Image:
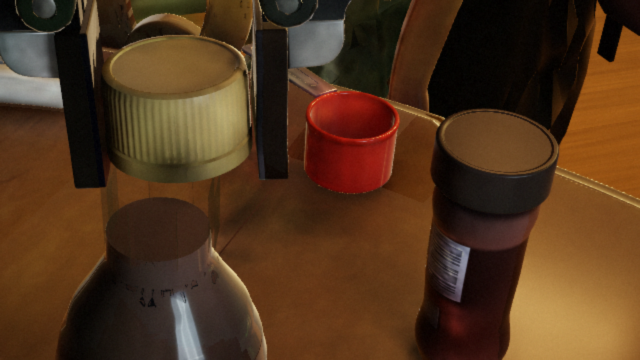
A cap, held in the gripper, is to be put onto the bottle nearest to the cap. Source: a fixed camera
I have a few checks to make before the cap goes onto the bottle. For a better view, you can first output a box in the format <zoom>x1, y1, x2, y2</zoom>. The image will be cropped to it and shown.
<zoom>40, 0, 340, 300</zoom>
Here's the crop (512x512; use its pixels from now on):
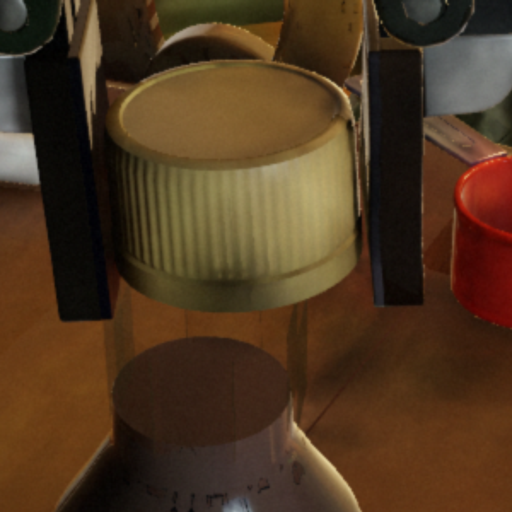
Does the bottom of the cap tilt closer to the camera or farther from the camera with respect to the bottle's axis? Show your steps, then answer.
If it were straight, the cap would be seen about 56° from end-on
It's seen about 60° from end-on
Its top leans 60 - 56 = 4° farther from the camera, so its bottom points closer to the camera
Answer: closer
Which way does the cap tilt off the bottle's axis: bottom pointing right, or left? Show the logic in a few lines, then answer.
Bottom at (239, 246)
20 mm back along its center line: (229, 111)
If it were straight, that would be at (237, 116)
The difference has a component of 7.4 px left
At about 7.88 px/mm, that's 7.4 / 7.88 = 0.9 mm
Its top leans asin(0.9 / 20) = 3° that way, so its bottom points right
Answer: right
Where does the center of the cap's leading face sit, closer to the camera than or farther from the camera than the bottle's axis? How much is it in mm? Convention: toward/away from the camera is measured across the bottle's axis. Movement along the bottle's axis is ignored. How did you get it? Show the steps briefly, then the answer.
Bottom at (239, 246), bottle at (206, 305)
Gap along the axis ≈ 8.3 mm
Pushed straight on, it lands at (240, 297)
Its miss has a component of 7.5 px farther from the camera
Scale that way ≈ 4.28 px/mm
Offset = 7.5 / 4.28 = 1.8 mm
Answer: 1.8 mm farther
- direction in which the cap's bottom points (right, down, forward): [-0.01, 0.85, 0.53]
